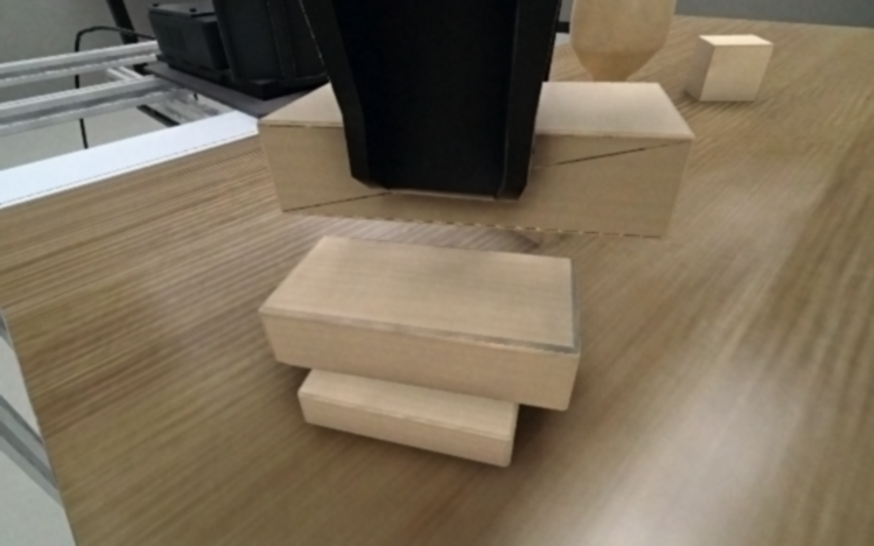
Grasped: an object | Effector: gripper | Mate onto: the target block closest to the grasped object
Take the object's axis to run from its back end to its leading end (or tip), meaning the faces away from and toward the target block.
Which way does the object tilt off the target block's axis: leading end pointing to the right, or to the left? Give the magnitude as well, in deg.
0.6 degrees right
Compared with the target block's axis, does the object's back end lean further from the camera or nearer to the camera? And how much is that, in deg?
1.2 degrees further
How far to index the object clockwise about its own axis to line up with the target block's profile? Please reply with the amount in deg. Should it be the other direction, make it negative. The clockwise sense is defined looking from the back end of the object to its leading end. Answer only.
-0.3
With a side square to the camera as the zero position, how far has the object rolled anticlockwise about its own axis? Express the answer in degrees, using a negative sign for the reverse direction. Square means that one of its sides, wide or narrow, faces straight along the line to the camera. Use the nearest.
-9.7
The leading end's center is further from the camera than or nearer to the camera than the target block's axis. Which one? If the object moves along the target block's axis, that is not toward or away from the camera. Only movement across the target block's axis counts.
further
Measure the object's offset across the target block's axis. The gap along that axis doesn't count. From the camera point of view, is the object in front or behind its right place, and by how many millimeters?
Behind, 1.5 mm
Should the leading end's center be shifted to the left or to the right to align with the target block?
left
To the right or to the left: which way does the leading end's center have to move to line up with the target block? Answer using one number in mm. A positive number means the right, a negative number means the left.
-9.4
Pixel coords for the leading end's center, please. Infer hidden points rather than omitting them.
[471, 188]
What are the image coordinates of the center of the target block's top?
[425, 281]
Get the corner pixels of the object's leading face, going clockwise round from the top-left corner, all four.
[279, 214], [345, 152], [641, 164], [667, 243]
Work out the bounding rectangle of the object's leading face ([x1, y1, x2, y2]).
[279, 152, 667, 243]
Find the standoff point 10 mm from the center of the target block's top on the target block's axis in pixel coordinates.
[422, 240]
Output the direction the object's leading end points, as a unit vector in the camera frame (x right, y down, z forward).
[0.05, 0.81, 0.58]
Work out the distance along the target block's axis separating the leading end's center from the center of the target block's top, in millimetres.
19.8
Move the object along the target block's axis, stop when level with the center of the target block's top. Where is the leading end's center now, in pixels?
[470, 275]
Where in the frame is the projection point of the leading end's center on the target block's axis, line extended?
[419, 193]
